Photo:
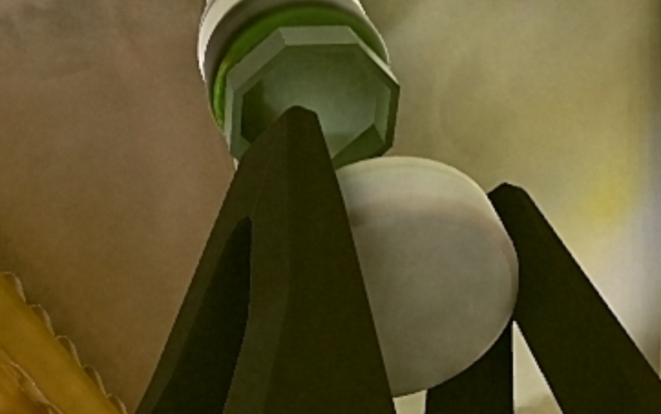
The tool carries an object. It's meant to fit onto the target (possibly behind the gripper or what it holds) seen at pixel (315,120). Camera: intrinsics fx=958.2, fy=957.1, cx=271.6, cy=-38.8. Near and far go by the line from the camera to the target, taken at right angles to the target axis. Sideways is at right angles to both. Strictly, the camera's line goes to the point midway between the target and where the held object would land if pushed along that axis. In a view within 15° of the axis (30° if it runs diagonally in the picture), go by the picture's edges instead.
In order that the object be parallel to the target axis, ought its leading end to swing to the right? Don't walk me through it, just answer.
No
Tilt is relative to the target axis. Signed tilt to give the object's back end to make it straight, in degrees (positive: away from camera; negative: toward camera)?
-1.9°
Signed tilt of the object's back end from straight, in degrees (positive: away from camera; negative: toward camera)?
+1.9°
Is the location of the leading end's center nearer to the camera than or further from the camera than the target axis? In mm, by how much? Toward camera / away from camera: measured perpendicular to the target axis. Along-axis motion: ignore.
Further, 7.7 mm
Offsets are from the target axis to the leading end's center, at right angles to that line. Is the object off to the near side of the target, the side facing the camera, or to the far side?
far
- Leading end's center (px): (378, 257)
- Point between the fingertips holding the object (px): (386, 167)
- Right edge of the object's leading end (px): (494, 210)
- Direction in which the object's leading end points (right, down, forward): [-0.16, -0.41, 0.90]
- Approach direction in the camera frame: [-0.18, -0.37, 0.91]
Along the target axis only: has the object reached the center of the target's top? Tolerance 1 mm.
No
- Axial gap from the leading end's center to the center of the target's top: 23.5 mm
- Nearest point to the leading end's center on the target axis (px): (356, 216)
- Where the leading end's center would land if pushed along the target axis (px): (335, 158)
